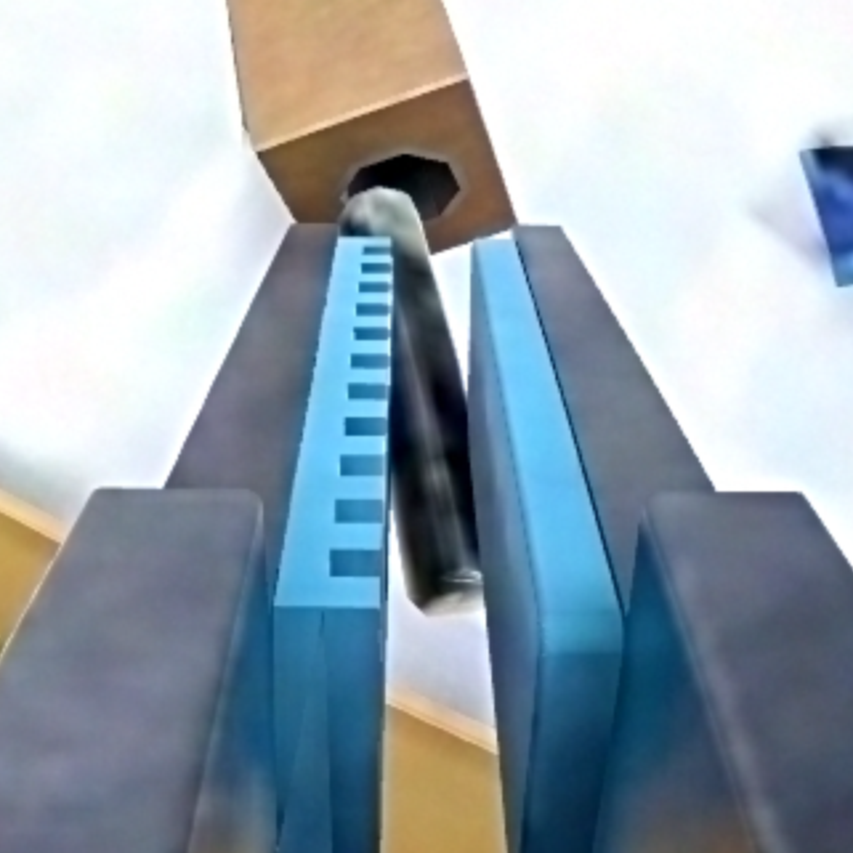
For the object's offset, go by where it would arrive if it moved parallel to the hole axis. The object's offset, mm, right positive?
-2.5 mm

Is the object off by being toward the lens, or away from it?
Toward the lens, 2.0 mm.

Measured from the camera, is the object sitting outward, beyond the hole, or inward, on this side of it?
Inward

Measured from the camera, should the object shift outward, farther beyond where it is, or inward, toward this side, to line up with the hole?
Outward
